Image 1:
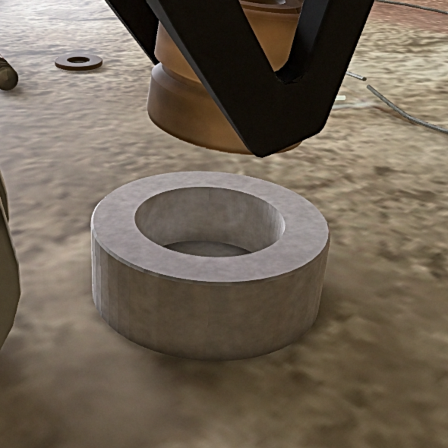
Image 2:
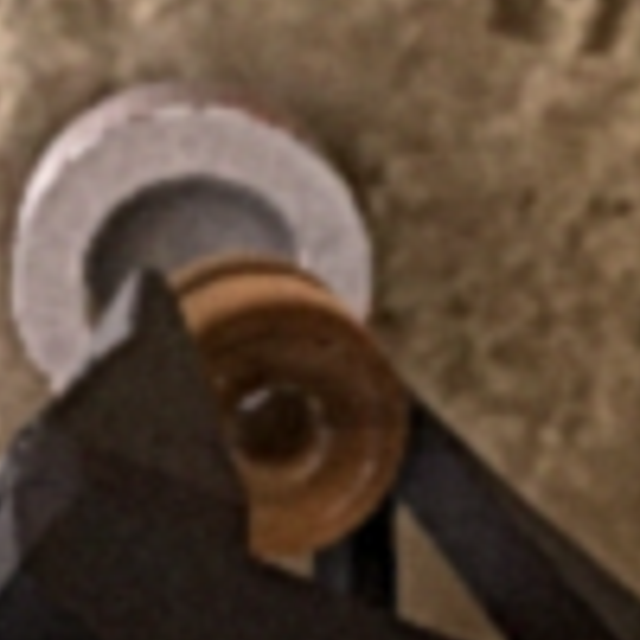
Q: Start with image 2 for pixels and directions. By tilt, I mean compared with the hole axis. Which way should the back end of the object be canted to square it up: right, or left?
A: It should be canted left.

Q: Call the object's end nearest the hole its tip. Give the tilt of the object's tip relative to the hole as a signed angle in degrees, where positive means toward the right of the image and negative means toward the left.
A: -6°

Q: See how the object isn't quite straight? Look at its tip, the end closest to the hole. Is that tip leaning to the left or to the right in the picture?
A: Left

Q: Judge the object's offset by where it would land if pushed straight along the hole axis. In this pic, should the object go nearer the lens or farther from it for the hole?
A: Nearer

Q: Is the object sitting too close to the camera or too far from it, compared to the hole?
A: Too far

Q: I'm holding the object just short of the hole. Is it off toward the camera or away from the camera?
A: It's off away from the camera.

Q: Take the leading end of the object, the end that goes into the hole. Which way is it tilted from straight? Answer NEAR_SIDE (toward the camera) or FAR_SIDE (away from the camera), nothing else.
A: FAR_SIDE

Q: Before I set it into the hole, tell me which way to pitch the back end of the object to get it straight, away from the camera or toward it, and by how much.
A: Away from the camera by 3°

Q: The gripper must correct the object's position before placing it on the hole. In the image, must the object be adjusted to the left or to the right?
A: To the left

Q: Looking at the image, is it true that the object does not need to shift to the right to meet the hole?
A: Yes
